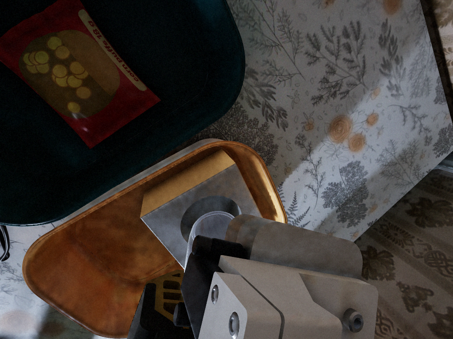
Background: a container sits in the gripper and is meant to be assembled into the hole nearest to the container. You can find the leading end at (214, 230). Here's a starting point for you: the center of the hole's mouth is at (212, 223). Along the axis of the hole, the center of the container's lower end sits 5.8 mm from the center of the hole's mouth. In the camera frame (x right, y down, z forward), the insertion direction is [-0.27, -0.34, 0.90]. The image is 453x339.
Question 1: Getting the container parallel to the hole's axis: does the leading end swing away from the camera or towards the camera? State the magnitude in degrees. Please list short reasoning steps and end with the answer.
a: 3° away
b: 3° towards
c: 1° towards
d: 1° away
Leading end at (214, 230)
10 mm back along its center line: (216, 236)
If it were straight, that would be at (217, 235)
The difference has a component of 0.4 px away from the camera
At about 0.79 px/mm, that's 0.4 / 0.79 = 0.5 mm
Its tail end leans asin(0.5 / 10) = 3° that way, so its leading end points towards the camera
Answer: a
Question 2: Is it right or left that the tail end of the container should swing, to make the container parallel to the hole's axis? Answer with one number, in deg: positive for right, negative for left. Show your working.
Leading end at (214, 230)
10 mm back along its center line: (216, 236)
If it were straight, that would be at (217, 235)
The difference has a component of 0.7 px left
At about 1.0 px/mm, that's 0.7 / 1.0 = 0.7 mm
Its tail end leans asin(0.7 / 10) = 4° that way, so its leading end points right
Answer: 4
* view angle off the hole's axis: 37°
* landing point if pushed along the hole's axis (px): (213, 226)
